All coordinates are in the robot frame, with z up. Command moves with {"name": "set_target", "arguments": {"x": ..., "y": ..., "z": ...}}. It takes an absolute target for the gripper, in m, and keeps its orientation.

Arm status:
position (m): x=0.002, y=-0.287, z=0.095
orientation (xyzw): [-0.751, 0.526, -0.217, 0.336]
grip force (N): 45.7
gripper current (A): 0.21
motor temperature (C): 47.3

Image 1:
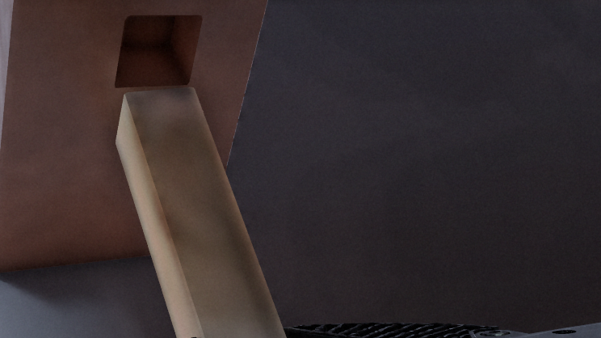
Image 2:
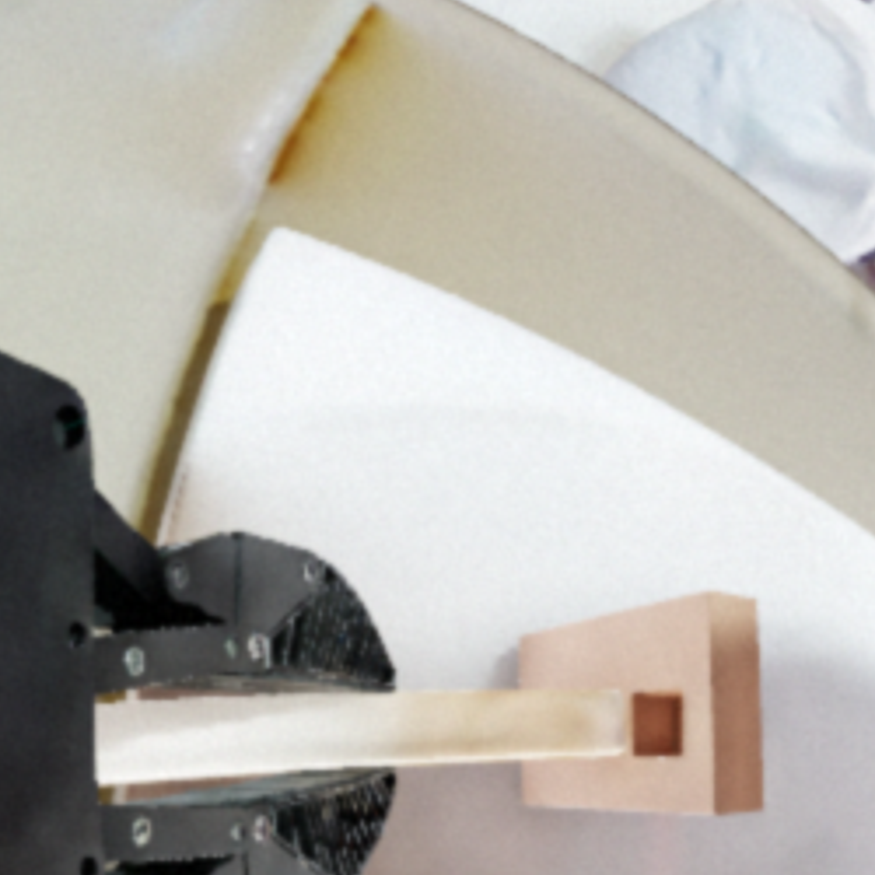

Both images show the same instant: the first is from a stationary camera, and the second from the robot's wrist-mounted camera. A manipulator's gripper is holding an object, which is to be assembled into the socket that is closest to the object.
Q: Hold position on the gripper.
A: {"name": "set_target", "arguments": {"x": 0.002, "y": -0.287, "z": 0.095}}

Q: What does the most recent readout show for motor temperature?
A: 47.3 C
